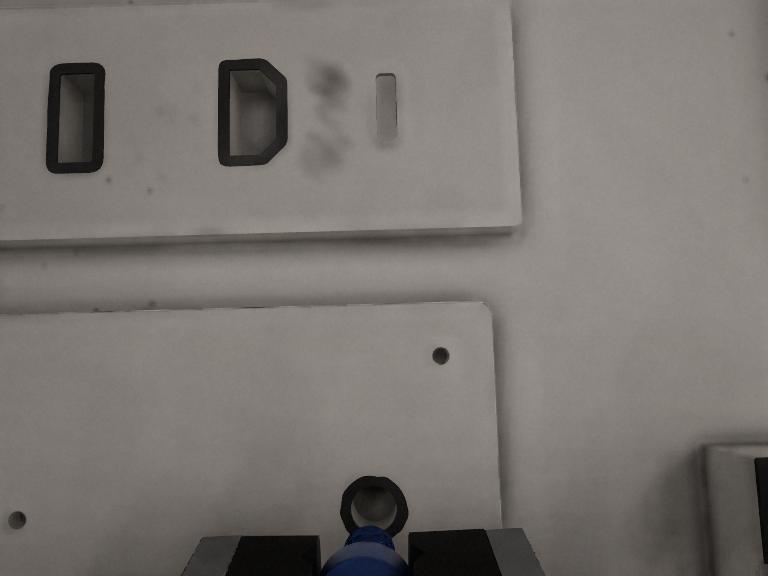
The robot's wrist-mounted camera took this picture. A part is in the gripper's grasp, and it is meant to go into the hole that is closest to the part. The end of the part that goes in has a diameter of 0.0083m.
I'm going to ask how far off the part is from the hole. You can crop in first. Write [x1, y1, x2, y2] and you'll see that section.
[250, 406, 420, 576]
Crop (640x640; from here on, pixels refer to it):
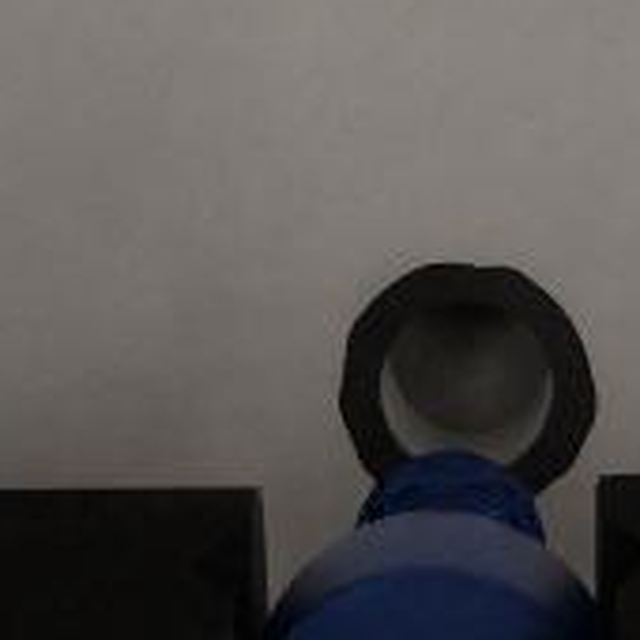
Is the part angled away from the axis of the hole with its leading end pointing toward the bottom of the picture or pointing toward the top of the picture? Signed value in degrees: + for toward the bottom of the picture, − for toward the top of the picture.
1
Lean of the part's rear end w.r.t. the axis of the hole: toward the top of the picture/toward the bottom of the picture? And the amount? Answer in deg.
Up, 1°
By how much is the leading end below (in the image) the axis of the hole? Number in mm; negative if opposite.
2.2
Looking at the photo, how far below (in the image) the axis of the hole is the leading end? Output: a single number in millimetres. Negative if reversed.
2.2
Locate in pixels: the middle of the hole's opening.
(466, 389)
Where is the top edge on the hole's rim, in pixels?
(466, 299)
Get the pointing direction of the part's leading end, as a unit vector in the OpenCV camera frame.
[0.00, 0.14, 0.99]
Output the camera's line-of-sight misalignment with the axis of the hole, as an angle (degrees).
12°
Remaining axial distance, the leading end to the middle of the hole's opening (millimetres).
Can't tell exactly from nearly end-on: roughly 15 to 30 mm. A side view would help.
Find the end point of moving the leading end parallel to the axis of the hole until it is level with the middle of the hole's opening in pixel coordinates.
(461, 433)
